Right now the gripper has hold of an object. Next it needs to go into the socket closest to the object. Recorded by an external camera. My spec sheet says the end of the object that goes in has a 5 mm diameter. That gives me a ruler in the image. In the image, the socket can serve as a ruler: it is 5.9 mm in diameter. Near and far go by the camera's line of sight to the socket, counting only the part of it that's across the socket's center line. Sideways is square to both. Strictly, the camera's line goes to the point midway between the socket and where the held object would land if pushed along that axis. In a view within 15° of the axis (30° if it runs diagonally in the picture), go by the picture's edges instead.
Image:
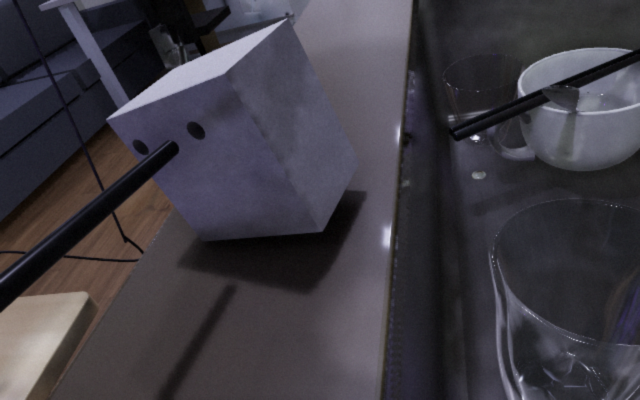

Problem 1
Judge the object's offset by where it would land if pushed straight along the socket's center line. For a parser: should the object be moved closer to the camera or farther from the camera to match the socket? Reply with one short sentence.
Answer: It should be moved closer to the camera.
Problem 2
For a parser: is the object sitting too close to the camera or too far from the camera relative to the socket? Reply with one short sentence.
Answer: It is too far from the camera.
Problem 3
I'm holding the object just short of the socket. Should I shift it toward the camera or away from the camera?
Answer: I should shift it toward the camera.
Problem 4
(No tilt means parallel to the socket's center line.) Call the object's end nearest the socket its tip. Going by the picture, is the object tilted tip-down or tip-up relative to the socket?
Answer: tip-down
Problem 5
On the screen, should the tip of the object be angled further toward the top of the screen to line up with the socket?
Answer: Yes
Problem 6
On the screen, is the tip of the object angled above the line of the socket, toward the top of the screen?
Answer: No
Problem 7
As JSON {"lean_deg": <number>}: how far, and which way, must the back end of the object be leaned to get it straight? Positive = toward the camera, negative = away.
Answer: {"lean_deg": -3.7}
